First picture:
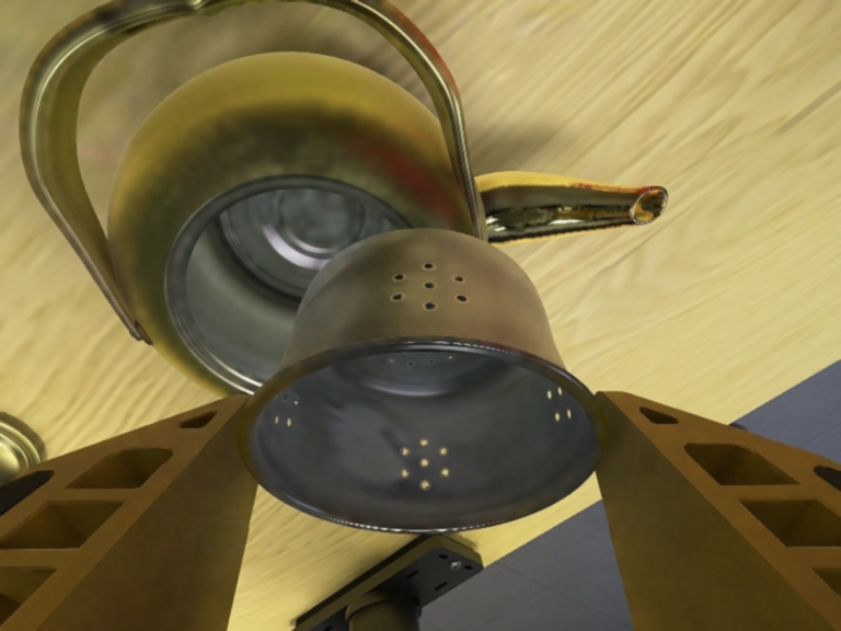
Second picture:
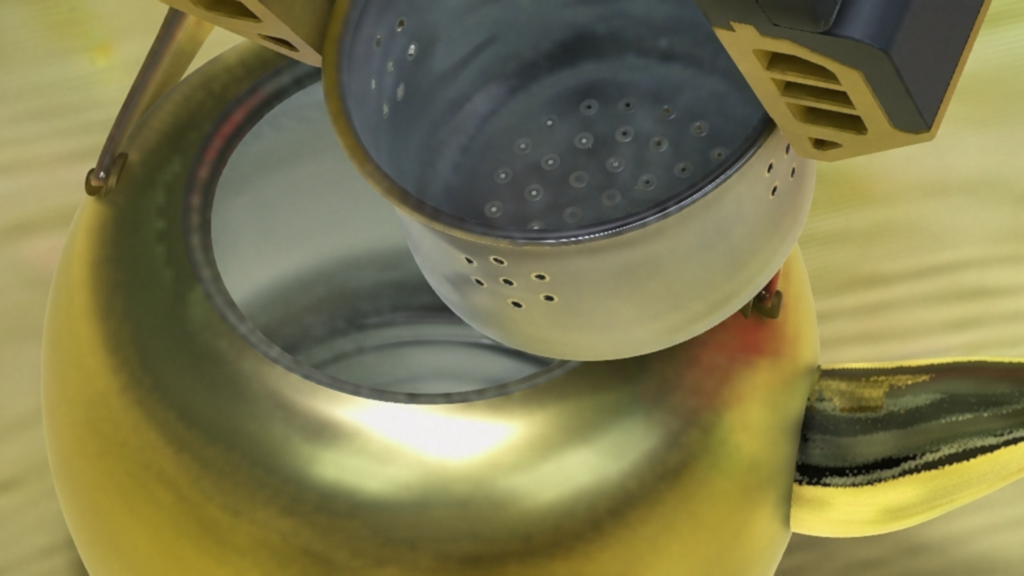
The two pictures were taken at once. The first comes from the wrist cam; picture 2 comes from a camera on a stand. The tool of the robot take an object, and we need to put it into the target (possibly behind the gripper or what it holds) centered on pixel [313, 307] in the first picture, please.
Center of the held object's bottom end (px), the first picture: (421, 322)
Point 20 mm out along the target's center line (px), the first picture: (309, 346)
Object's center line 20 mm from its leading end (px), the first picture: (422, 378)
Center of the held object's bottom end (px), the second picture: (614, 196)
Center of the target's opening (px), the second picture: (432, 208)
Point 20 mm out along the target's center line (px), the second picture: (430, 126)
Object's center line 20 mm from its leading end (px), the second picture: (591, 123)
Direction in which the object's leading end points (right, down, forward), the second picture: [0.20, 0.54, 0.82]
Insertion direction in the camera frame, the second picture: [0.00, 0.64, 0.77]
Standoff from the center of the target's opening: 15.8 mm
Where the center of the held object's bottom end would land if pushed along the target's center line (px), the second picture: (612, 261)
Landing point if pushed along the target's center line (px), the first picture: (412, 294)
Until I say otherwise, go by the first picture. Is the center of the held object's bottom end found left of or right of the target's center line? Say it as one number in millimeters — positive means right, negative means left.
30.9
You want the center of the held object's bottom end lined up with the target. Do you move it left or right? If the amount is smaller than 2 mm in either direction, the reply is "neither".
Left
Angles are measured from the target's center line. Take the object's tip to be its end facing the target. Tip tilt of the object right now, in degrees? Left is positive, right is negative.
-8°
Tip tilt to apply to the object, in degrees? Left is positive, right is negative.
+8°
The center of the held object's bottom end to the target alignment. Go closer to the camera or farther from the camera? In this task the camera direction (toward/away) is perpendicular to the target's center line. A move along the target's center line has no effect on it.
Farther
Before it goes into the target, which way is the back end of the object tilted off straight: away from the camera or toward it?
The back end is tilted 10° away from the camera.
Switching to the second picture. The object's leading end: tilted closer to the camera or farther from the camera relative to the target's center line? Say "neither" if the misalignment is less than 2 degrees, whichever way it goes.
Farther
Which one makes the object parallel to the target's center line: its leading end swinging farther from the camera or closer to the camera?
Closer
